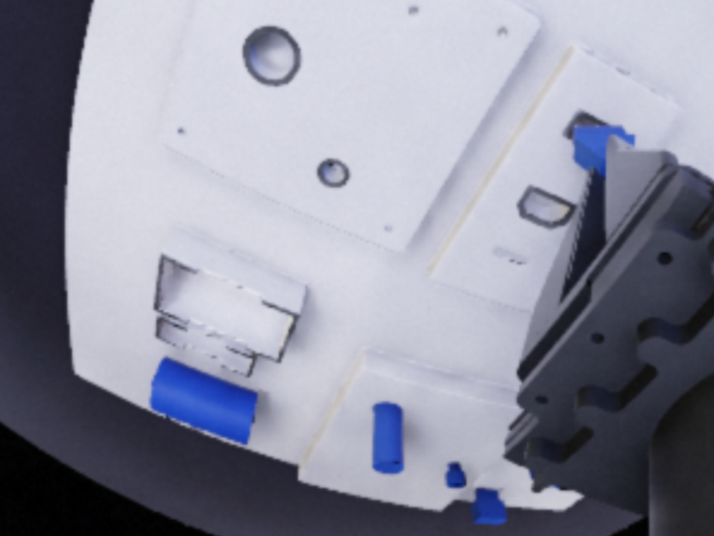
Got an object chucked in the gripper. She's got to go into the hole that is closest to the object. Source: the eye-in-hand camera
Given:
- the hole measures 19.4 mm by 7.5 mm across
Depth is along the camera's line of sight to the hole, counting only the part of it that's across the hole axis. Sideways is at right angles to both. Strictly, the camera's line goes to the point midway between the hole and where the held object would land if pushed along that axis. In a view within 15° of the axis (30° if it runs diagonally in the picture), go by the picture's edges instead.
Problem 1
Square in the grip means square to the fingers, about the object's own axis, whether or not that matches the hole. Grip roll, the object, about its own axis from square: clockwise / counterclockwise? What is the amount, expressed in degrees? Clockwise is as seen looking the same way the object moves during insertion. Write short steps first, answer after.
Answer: Across its leading end, its midline runs from [572, 134] to [621, 133]
Square in the fingers, that would run from [576, 123] to [617, 143]
So it's rolled about 27° counterclockwise
So: Counterclockwise, 27°

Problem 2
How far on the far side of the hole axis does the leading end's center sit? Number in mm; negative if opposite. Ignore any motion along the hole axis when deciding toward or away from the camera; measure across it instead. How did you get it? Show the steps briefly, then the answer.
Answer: Leading end at [597, 133], hole at [596, 135]
Gap along the axis ≈ 4.7 mm
Pushed straight in, it lands at [594, 128]
Its miss has a component of 7.4 px toward the camera
Scale that way ≈ 2.3 px/mm
Offset = 7.4 / 2.3 = 3.2 mm
So: -3.2

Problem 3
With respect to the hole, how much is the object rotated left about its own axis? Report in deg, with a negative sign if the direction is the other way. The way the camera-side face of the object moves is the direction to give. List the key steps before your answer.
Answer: Across its leading end, its midline runs from [572, 134] to [621, 133]
Matched to the hole, that would run from [576, 123] to [616, 144]
So it's rolled about 29° left
So: 29

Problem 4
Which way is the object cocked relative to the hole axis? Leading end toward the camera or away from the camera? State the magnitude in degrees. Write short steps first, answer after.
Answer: If it were straight, the object would be seen about 31° from end-on
It's seen about 30° from end-on
Its tail end leans 31 - 30 = 1° toward the camera, so its leading end points away from the camera
So: Away, 1°

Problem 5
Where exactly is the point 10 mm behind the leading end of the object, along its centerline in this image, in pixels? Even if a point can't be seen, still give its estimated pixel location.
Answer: [603, 146]
